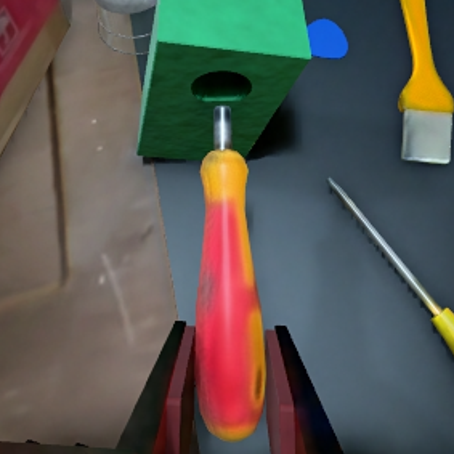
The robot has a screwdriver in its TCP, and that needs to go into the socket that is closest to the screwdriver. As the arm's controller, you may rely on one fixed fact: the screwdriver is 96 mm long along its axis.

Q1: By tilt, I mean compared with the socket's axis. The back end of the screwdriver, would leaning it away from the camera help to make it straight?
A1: No
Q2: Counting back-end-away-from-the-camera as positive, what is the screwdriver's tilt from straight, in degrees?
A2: 13 degrees
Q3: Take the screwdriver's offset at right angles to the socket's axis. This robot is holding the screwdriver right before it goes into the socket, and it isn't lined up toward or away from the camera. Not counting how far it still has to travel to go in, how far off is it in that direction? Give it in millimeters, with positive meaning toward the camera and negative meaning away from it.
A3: -2.2 mm
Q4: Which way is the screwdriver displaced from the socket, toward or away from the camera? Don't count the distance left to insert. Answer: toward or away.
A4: away
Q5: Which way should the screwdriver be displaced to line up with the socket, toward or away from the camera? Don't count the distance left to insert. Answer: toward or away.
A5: toward
